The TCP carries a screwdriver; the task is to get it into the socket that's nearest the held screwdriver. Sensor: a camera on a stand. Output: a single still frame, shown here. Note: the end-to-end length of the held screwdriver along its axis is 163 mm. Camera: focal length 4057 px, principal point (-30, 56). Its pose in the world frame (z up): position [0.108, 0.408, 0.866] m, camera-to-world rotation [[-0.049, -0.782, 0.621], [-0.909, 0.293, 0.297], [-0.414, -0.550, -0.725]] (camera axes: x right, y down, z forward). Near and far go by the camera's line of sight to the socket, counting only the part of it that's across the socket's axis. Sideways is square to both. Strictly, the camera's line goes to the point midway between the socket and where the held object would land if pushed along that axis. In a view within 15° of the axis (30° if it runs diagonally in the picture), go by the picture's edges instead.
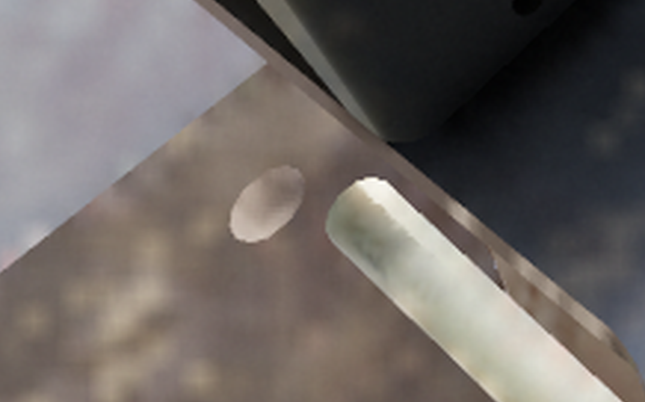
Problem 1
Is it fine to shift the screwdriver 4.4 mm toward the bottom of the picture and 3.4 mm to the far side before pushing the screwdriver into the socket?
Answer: Yes. It's already straight, so go ahead.

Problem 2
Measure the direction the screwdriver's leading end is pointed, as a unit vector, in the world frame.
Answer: [0.84, 0.54, -0.03]

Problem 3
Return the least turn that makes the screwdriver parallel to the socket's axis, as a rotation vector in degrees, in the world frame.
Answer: [1, -2, -1]

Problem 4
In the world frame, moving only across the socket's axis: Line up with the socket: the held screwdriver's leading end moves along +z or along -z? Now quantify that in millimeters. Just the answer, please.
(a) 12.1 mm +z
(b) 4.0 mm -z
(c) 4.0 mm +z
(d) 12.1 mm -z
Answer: b

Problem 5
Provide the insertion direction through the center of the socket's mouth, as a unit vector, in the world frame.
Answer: [0.85, 0.53, 0.00]
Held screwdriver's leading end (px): (357, 211)
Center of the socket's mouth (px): (267, 204)
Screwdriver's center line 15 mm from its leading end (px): (474, 313)
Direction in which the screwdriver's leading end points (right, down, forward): [-0.52, -0.48, 0.71]
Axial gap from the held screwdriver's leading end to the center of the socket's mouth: 9.7 mm
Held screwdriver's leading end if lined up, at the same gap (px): (338, 270)
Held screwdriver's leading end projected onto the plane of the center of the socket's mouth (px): (285, 145)
